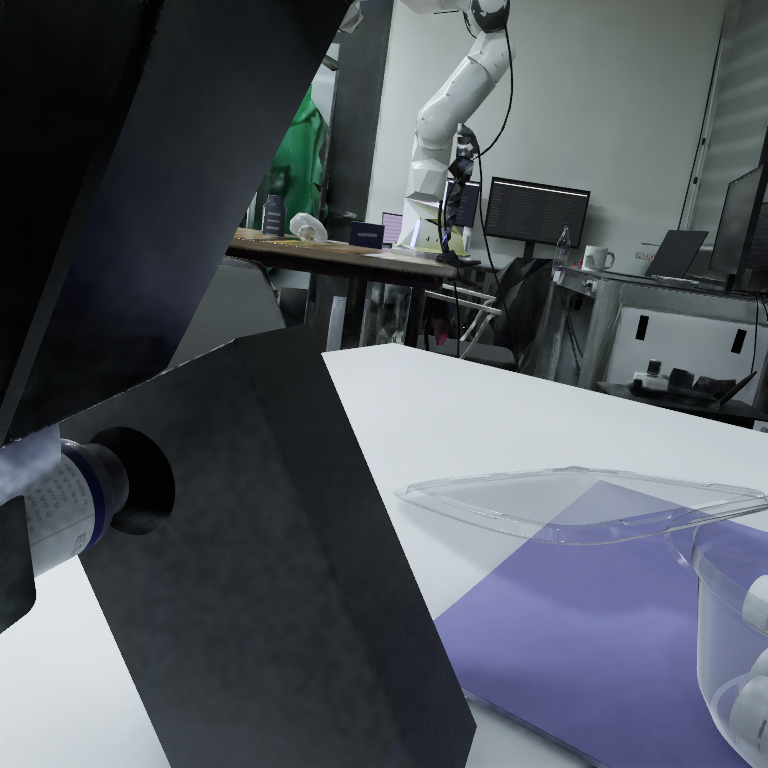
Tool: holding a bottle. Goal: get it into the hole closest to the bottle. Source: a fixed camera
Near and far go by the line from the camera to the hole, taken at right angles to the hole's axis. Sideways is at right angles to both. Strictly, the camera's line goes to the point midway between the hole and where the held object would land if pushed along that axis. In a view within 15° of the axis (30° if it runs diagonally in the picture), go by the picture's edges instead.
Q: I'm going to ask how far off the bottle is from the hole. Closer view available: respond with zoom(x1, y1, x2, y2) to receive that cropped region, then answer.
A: zoom(0, 350, 210, 560)
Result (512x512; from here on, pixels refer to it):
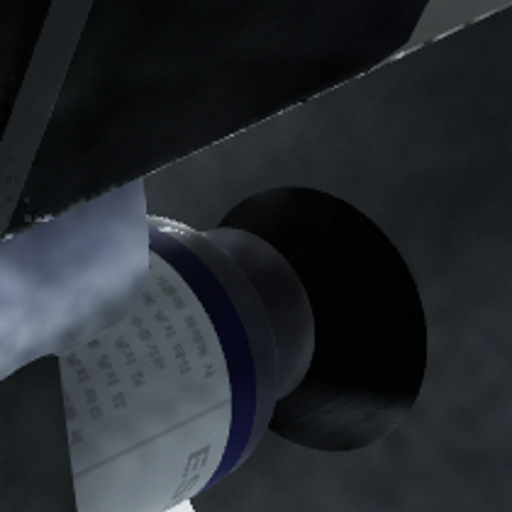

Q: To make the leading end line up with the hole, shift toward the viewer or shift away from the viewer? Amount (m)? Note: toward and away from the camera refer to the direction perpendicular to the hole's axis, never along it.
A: Toward, 0.002 m

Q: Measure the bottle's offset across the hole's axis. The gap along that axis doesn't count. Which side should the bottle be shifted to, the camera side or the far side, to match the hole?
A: The camera side, 2 mm.

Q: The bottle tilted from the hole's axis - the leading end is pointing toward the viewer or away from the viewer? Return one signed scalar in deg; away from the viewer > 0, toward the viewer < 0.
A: -1
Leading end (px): [240, 316]
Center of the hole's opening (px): [310, 320]
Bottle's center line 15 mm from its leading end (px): [99, 376]
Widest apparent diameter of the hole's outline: 275 px
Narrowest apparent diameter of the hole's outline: 214 px
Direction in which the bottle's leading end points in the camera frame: [0.34, -0.19, 0.92]
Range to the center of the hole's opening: 15.7 cm
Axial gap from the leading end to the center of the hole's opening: 0.005 m
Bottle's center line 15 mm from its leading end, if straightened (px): [102, 375]
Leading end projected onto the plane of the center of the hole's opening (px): [278, 299]
